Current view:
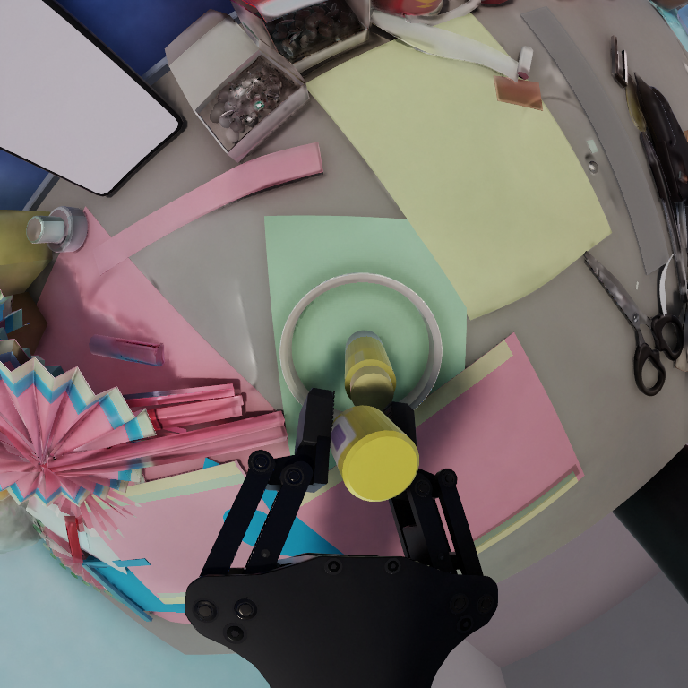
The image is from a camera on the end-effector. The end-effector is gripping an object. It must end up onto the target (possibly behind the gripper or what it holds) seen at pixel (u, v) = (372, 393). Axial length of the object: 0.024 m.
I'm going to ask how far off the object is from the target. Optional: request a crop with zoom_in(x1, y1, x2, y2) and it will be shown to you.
zoom_in(270, 350, 470, 550)
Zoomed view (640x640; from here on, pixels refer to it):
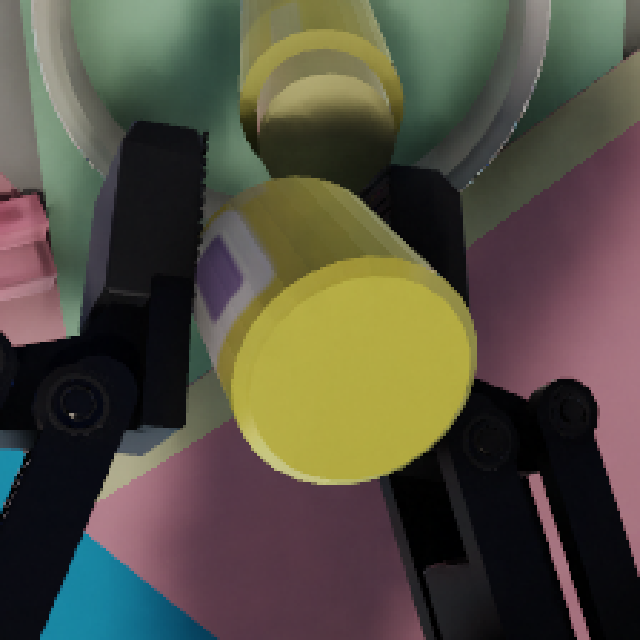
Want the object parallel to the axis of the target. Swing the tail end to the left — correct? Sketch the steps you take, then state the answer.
Leading end at [289, 276]
20 mm back along its center line: [348, 361]
If it were straight, that would be at [297, 395]
The difference has a component of 54.7 px to the right
At about 12.1 px/mm, that's 54.7 / 12.1 = 4.5 mm
Its tail end leans asin(4.5 / 20) = 13° that way, so its leading end points to the left
Answer: Yes
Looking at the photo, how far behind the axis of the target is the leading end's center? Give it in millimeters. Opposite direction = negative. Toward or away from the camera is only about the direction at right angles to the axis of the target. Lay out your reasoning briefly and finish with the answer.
Leading end at [289, 276], target at [327, 139]
Gap along the axis ≈ 22.2 mm
Pushed straight on, it lands at [283, 181]
Its miss has a component of 36.6 px away from the viewer
Scale that way ≈ 7.77 px/mm
Offset = 36.6 / 7.77 = 4.7 mm
Answer: 4.7
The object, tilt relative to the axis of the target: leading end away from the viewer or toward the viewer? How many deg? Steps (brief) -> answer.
Leading end at [289, 276]
20 mm back along its center line: [348, 361]
If it were straight, that would be at [297, 395]
The difference has a component of 22.7 px toward the viewer
At about 9.63 px/mm, that's 22.7 / 9.63 = 2.4 mm
Its tail end leans asin(2.4 / 20) = 7° that way, so its leading end points away from the viewer
Answer: 7° away
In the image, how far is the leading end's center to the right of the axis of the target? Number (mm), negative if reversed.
-5.7
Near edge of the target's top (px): [319, 73]
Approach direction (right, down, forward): [0.01, -0.25, 0.97]
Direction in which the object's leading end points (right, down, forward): [-0.20, -0.10, 0.97]
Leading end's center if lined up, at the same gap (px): [342, 227]
